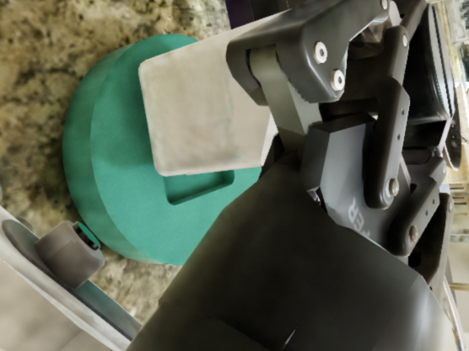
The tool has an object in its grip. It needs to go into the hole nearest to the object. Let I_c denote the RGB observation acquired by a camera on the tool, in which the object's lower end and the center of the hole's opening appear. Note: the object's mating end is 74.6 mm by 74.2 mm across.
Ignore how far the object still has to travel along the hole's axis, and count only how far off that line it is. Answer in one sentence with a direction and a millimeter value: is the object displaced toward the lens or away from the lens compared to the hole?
It is displaced 19.0 mm toward the lens.

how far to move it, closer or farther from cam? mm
farther, 19.0 mm

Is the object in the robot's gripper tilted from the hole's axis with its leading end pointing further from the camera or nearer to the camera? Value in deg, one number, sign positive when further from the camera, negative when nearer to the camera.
-1

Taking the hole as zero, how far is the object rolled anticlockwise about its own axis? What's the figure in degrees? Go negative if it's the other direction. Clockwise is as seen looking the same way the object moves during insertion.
-1
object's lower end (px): (186, 116)
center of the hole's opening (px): (197, 145)
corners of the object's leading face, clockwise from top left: (135, 62), (211, 68), (227, 159), (154, 177)
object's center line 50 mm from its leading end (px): (243, 103)
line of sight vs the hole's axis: 46°
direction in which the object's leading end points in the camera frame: [-0.84, 0.15, 0.52]
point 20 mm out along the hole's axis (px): (217, 143)
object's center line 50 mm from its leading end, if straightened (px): (243, 105)
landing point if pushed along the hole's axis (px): (173, 118)
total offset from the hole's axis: 29.3 mm
